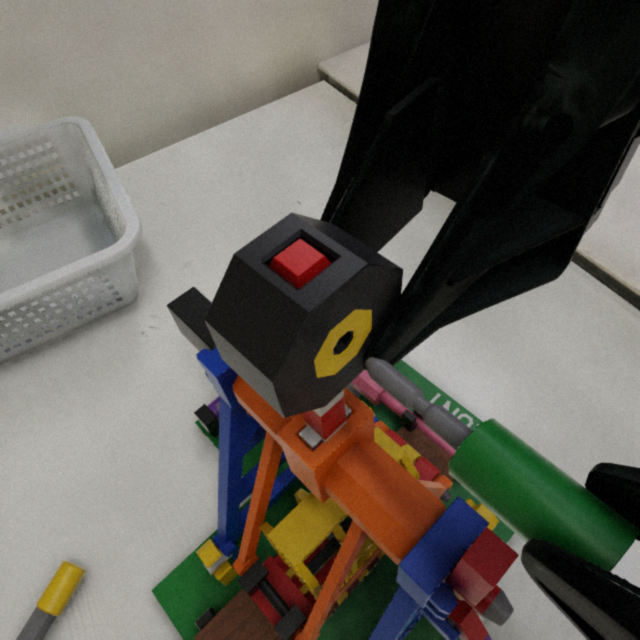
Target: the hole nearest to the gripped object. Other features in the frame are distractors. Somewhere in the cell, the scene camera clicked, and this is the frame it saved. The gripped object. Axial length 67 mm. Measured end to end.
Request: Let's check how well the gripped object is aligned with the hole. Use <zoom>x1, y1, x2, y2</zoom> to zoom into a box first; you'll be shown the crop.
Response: <zoom>290, 290, 480, 480</zoom>
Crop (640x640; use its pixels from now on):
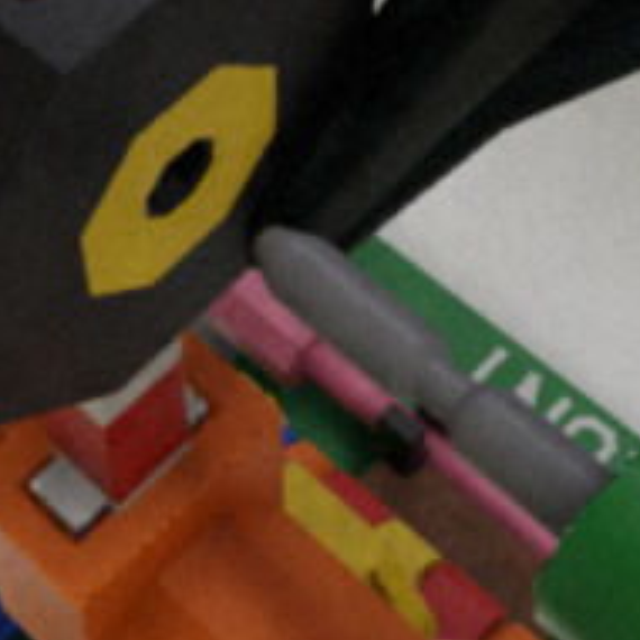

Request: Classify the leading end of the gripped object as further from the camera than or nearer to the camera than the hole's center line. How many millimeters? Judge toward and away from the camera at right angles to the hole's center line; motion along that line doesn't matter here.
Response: 0.5 mm nearer

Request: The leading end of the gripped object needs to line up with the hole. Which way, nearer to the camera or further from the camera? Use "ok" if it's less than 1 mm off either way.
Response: ok

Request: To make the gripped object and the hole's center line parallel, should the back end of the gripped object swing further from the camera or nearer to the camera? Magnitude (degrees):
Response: 7° further

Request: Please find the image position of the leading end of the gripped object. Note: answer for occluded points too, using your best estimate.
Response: [263, 239]

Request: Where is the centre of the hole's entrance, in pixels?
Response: [182, 180]

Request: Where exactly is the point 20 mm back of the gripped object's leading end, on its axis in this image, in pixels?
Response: [457, 399]

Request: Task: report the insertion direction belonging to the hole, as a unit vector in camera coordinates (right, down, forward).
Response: [-0.70, -0.54, 0.46]

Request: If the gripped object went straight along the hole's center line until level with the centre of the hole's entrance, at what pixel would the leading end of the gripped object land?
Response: [182, 176]
